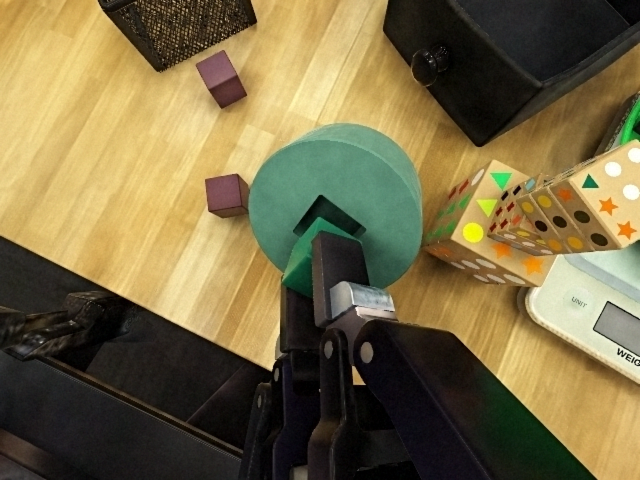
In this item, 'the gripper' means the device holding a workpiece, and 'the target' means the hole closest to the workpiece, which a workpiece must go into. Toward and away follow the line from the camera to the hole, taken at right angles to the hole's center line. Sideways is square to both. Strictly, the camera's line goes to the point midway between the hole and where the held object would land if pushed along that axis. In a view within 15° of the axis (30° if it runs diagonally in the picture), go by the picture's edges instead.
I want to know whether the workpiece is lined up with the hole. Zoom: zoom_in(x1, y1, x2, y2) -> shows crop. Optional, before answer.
zoom_in(260, 130, 410, 280)
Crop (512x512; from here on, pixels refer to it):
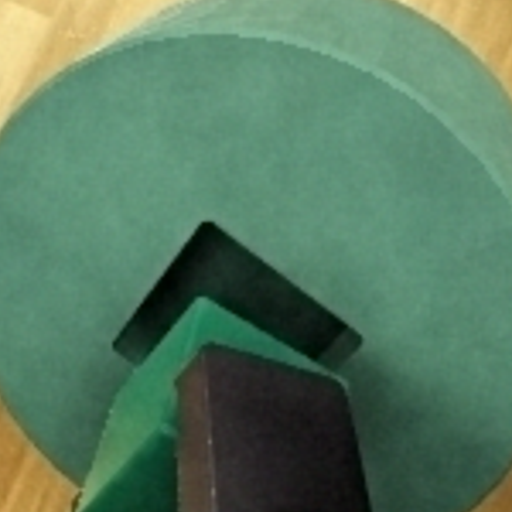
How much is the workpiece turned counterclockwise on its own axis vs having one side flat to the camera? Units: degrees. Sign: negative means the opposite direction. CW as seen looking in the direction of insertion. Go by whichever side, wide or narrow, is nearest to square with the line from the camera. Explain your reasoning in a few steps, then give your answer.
Across its leading end, its midline runs from [155, 345] to [300, 427]
Square to the camera, that would run from [145, 368] to [314, 406]
So it's rolled about 24° clockwise
Answer: -24
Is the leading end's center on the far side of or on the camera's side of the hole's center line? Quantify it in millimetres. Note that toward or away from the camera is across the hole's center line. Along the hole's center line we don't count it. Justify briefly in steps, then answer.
Leading end at [229, 387], hole at [231, 343]
Gap along the axis ≈ 7.4 mm
Pushed straight in, it lands at [242, 361]
Its miss has a component of 10.4 px away from the camera
Scale that way ≈ 5.42 px/mm
Offset = 10.4 / 5.42 = 1.9 mm
Answer: Far side, 1.9 mm
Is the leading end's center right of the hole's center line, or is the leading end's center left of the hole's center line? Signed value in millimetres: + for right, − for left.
2.8
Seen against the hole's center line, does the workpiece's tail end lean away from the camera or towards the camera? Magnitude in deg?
Away, 7°
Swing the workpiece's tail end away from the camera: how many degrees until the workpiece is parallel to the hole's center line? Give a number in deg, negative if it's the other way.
-7
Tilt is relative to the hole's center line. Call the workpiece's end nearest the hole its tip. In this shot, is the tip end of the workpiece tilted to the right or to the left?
It's tilted to the left.
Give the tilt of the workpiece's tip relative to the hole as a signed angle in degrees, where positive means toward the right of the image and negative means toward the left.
-10°
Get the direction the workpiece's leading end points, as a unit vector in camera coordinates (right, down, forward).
[0.17, -0.68, 0.71]
